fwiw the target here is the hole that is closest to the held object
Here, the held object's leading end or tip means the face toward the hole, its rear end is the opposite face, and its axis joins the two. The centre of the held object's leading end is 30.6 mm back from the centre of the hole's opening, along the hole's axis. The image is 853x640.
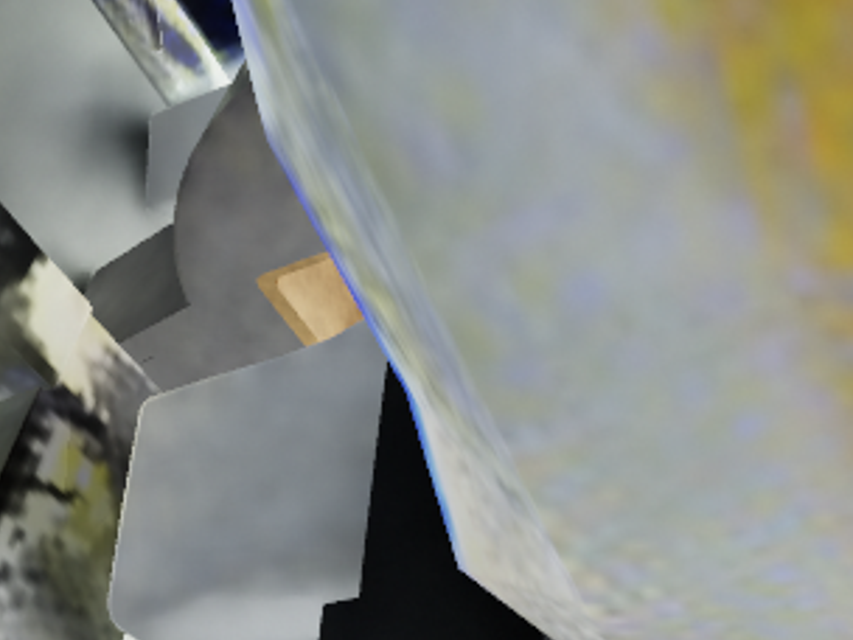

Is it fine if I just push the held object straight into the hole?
Not yet. Swing the held object's rear end 9° to the left, pivoting on its leading end. Turn it 3° anticlockwise, as seen from its rear end. Shift the held object 14.2 mm to the right and 4.0 mm further from the camera. Then slide it straight in.
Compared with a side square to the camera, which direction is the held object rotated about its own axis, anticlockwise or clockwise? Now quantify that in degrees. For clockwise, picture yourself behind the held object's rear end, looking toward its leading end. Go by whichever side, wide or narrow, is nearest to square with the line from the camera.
Anticlockwise, 29°
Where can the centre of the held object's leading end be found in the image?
(358, 390)
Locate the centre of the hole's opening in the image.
(463, 295)
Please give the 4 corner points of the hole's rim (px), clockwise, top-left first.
(270, 278), (595, 174), (661, 316), (360, 393)
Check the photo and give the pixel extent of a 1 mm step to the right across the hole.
5.5
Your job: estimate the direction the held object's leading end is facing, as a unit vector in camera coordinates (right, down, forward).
[-0.10, -0.79, 0.60]
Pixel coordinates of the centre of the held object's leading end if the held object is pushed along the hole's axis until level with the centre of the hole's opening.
(389, 263)
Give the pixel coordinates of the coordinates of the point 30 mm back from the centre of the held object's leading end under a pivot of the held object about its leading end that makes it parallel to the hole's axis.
(321, 550)
